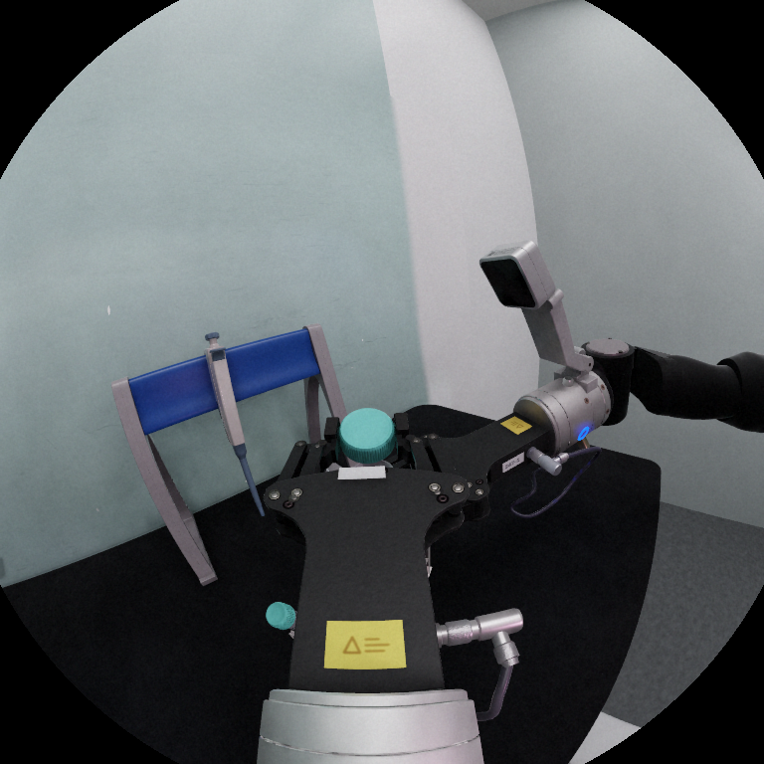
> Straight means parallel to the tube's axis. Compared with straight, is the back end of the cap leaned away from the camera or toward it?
Toward the camera
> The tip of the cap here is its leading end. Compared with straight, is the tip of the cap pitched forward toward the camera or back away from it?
The tip is pitched back away from the camera.
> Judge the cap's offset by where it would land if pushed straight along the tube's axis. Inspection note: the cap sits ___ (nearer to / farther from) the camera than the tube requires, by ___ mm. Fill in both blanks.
Farther from, 5 mm
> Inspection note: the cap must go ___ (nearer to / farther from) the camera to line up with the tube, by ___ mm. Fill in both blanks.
Nearer to, 5 mm
